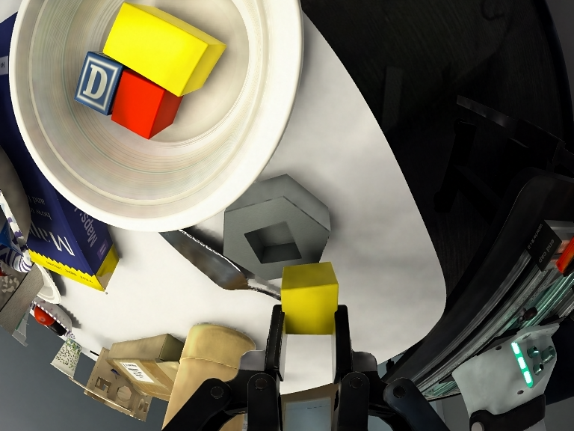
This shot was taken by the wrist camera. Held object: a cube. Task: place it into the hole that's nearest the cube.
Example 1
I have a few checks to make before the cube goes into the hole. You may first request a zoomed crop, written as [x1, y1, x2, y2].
[180, 190, 360, 370]
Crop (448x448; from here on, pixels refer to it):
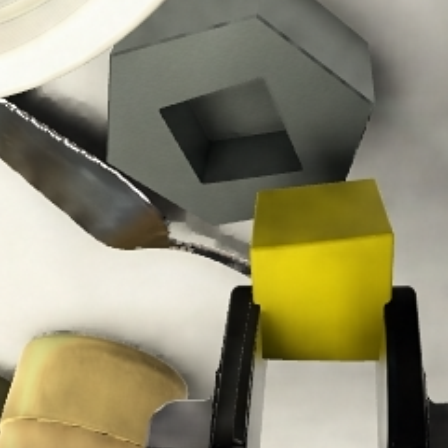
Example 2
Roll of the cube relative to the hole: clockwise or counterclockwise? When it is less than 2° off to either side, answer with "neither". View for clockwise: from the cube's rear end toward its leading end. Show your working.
Across its leading end, its midline runs from (259, 241) to (374, 236)
Matched to the hole, that would run from (262, 254) to (372, 223)
So it's rolled about 16° clockwise
So: clockwise
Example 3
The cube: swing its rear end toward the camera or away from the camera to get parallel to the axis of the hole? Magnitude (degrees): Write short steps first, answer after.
If it were straight, the cube would be seen about 52° from end-on
It's seen about 28° from end-on
Its rear end leans 52 - 28 = 24° toward the camera, so its leading end points away from the camera
So: 24° away
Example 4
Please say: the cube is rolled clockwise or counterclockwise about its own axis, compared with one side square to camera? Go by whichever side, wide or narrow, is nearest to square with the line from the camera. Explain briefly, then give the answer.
Across its leading end, its midline runs from (259, 241) to (374, 236)
Square to the camera, that would run from (260, 244) to (374, 233)
So it's rolled about 3° clockwise
So: clockwise
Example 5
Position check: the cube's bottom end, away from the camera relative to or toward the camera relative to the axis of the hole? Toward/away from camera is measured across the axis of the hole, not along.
away
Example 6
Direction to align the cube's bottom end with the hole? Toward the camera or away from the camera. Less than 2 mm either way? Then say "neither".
toward
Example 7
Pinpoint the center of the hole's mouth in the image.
(231, 138)
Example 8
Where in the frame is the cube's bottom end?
(317, 239)
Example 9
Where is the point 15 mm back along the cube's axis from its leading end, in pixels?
(320, 271)
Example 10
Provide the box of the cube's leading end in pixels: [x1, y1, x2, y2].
[257, 178, 375, 291]
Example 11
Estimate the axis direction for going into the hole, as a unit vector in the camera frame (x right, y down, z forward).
[0.07, -0.59, 0.81]
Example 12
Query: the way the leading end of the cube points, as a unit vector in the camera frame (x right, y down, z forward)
[0.04, -0.20, 0.98]
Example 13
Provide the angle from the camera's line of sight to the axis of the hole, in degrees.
44
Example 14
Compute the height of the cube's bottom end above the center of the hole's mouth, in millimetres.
22.2
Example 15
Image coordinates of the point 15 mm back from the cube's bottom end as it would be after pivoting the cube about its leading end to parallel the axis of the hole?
(316, 291)
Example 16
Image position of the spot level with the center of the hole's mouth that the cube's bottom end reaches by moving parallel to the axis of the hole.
(318, 172)
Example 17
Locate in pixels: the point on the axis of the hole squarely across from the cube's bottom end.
(220, 204)
